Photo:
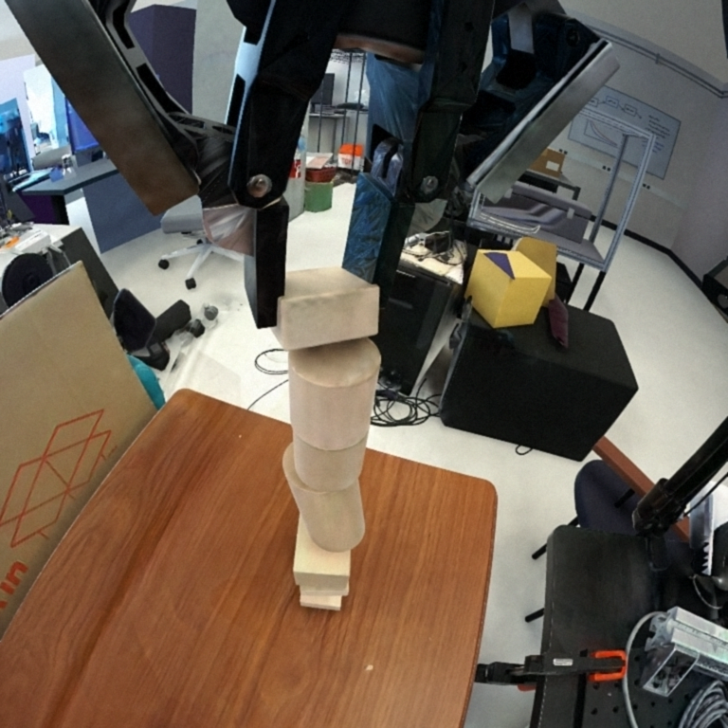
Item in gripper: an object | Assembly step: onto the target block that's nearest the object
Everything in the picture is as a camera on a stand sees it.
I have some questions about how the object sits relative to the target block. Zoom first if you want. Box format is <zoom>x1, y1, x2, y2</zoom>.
<zoom>210, 240, 400, 430</zoom>
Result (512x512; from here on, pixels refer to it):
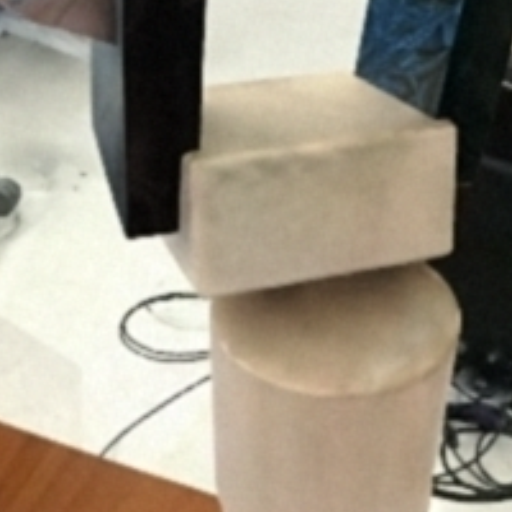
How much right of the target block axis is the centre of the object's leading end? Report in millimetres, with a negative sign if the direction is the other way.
-5.9
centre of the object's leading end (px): (288, 230)
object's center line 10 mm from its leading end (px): (286, 148)
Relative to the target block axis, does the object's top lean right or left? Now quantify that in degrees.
left, 5 degrees
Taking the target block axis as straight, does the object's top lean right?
no
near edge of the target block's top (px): (333, 393)
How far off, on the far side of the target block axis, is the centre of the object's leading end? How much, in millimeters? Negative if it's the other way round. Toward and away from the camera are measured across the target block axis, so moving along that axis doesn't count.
7.4
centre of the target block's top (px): (335, 304)
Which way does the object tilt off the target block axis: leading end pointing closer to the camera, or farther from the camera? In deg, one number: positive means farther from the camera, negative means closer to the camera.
-13
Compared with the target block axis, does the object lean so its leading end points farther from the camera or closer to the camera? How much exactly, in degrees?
closer, 13 degrees
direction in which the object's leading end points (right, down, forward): [-0.02, 0.89, 0.47]
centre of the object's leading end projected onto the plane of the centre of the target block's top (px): (287, 261)
